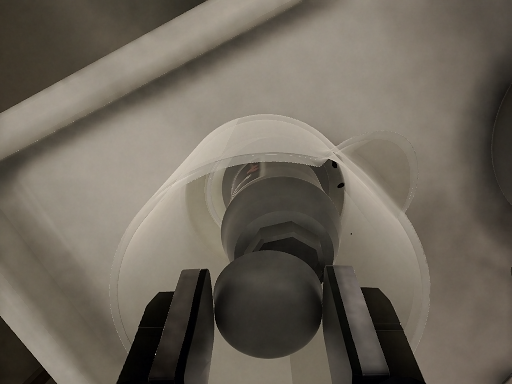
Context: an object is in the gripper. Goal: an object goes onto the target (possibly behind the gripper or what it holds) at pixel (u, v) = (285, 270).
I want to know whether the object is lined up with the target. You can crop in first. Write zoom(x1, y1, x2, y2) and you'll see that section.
zoom(100, 154, 330, 384)
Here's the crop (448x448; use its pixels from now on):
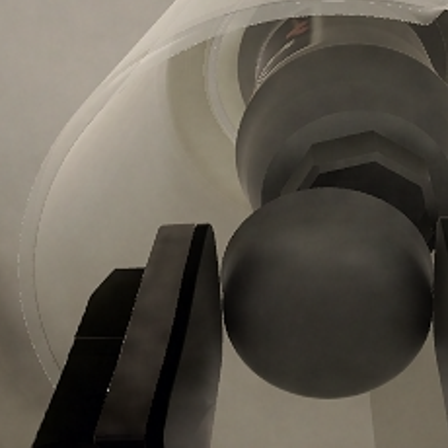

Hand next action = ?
Swing the object's rear end 3° toward the viewer, pivoting on its leading end. Shift the object 6 mm to the right and 4 mm toward the viewer. Then guide it straight on.

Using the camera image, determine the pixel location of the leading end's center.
[327, 280]

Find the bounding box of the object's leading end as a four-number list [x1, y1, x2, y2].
[221, 187, 433, 364]

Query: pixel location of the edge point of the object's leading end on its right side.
[433, 272]

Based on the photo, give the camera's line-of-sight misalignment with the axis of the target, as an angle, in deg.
30

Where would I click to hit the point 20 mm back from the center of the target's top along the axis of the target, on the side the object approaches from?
[372, 307]

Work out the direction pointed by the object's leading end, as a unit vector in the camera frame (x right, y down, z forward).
[0.01, -0.39, 0.92]

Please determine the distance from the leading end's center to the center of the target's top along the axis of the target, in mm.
7

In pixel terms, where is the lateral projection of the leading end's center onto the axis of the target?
[364, 250]

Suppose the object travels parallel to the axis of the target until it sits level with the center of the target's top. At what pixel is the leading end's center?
[325, 255]
